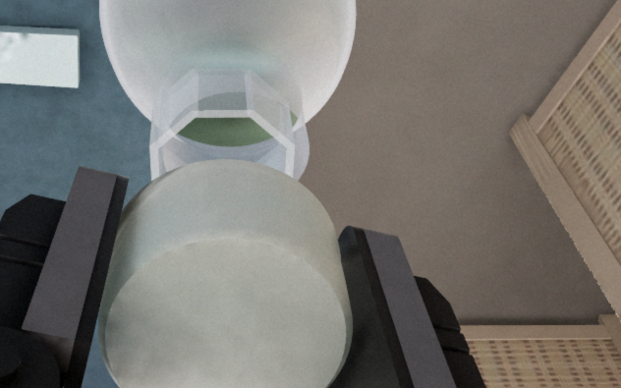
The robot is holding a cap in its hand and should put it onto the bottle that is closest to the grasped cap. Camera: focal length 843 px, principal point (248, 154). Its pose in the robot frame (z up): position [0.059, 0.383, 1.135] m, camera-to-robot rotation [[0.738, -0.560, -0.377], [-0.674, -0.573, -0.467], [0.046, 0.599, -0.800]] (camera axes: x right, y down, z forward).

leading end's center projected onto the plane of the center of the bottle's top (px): (219, 133)
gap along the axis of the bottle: 30.4 mm
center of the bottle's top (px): (222, 169)
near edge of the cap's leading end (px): (220, 159)

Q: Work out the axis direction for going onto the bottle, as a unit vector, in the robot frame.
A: [0.00, 0.00, -1.00]

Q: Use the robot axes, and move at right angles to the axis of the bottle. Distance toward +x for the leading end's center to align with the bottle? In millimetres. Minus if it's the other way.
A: -4.8

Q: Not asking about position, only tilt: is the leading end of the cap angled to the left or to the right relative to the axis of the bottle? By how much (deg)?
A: 0°
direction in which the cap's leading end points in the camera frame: [-0.04, -0.44, 0.90]
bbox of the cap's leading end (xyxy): [108, 159, 339, 354]

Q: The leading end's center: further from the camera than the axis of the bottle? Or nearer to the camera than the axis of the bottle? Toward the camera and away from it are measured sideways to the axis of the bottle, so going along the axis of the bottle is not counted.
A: nearer

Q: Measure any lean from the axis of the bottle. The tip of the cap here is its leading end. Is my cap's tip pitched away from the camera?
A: Yes.
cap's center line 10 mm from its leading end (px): (225, 306)
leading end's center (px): (224, 262)

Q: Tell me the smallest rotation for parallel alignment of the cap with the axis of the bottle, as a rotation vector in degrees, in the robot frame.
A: [8, -7, 0]
